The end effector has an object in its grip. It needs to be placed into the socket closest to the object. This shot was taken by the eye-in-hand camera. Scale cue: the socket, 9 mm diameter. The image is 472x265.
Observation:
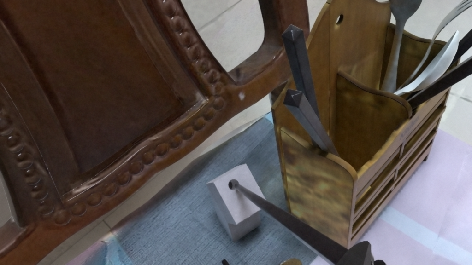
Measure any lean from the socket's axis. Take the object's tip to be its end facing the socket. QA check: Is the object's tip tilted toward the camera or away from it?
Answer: The tip is tilted 6.0° away from the camera.

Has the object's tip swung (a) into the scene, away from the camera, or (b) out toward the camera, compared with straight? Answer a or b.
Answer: a

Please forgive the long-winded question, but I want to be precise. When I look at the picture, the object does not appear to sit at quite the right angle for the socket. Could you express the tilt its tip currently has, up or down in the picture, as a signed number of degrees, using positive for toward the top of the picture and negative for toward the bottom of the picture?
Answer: +8.0°

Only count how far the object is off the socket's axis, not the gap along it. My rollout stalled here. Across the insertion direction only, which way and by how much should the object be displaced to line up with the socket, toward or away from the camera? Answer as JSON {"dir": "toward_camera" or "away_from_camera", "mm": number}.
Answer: {"dir": "toward_camera", "mm": 2.3}

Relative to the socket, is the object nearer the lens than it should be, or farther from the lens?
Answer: Farther

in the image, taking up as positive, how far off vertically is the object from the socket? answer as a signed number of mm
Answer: -1.3 mm
